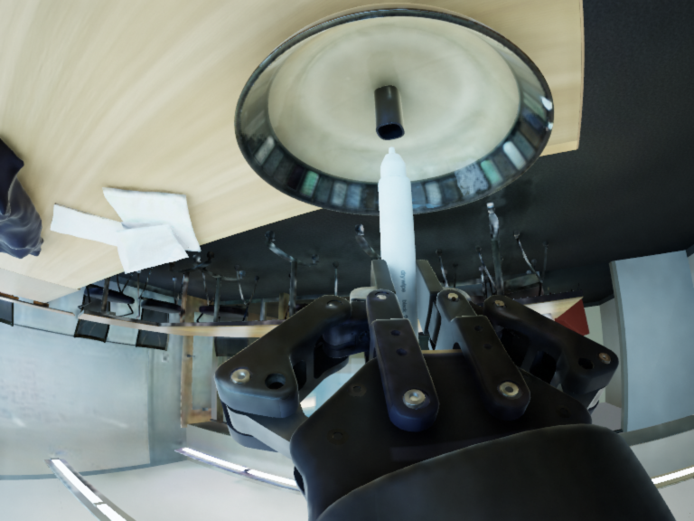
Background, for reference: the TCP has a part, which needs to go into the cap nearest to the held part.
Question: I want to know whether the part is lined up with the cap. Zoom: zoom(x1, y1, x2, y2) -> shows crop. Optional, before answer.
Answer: zoom(310, 70, 450, 210)
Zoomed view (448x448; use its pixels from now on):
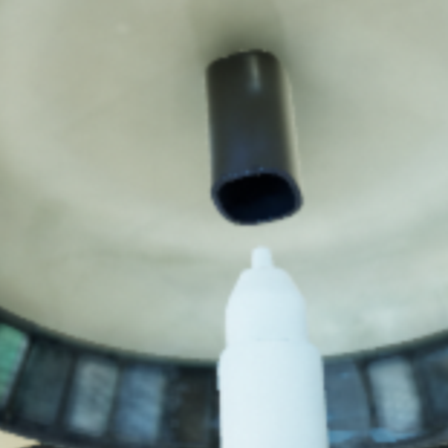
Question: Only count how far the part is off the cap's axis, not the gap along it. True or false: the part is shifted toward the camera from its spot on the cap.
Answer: True
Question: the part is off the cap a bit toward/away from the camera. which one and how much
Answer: toward, 7 mm
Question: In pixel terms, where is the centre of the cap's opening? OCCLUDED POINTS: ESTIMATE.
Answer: (257, 198)
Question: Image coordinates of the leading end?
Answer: (261, 249)
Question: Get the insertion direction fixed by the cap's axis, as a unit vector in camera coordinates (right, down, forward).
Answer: [0.00, -0.96, 0.29]
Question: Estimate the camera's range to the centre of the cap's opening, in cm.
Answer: 22.2 cm
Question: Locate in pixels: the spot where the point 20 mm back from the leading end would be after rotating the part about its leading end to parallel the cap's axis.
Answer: (268, 339)
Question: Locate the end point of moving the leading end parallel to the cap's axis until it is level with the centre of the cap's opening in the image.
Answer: (254, 176)
